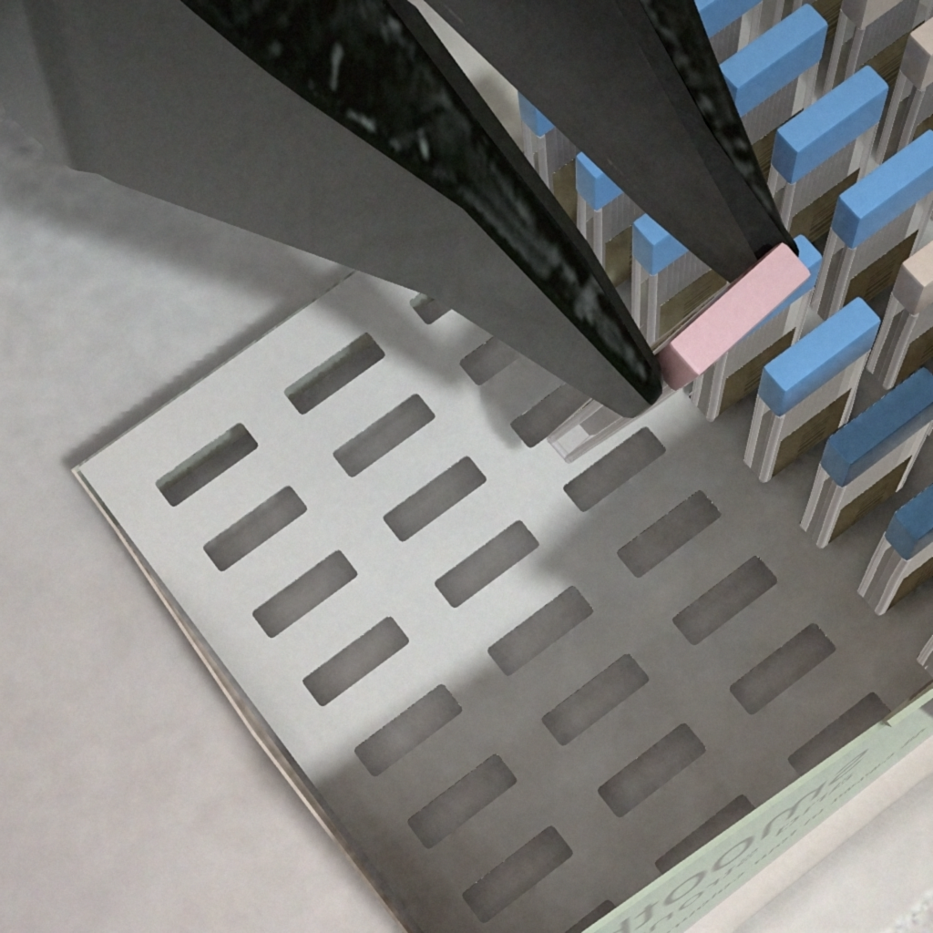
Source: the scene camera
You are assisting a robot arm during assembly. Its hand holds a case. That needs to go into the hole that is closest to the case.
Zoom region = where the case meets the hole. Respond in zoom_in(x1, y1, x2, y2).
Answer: zoom_in(383, 160, 933, 710)
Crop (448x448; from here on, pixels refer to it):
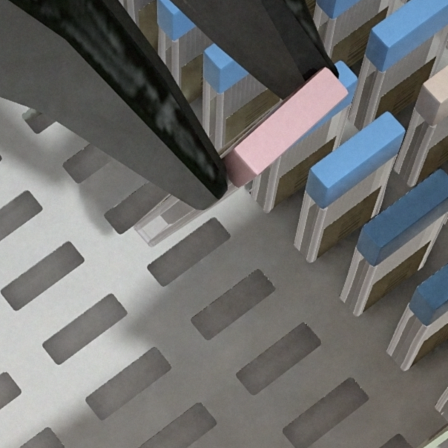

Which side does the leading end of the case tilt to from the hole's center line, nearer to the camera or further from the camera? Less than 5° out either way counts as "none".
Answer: further
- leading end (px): (177, 206)
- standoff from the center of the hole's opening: 31 mm
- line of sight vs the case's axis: 15°
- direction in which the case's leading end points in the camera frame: [-0.15, 0.13, 0.98]
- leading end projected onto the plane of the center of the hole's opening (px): (176, 262)

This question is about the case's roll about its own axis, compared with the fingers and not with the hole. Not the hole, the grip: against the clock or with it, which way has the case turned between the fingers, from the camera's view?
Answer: with

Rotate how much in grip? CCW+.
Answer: +7°

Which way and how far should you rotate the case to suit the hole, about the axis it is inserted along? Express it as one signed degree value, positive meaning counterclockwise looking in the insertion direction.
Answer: -6°

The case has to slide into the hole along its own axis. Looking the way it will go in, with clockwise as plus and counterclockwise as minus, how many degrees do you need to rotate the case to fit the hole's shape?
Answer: +6°
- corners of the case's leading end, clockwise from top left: (131, 227), (203, 163), (222, 185), (150, 249)

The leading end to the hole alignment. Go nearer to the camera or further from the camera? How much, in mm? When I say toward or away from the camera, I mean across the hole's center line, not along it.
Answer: further, 2 mm

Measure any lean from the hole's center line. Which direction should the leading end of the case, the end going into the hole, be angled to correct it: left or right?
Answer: right

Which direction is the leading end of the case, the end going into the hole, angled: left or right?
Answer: left
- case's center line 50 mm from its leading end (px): (248, 153)
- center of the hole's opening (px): (188, 251)
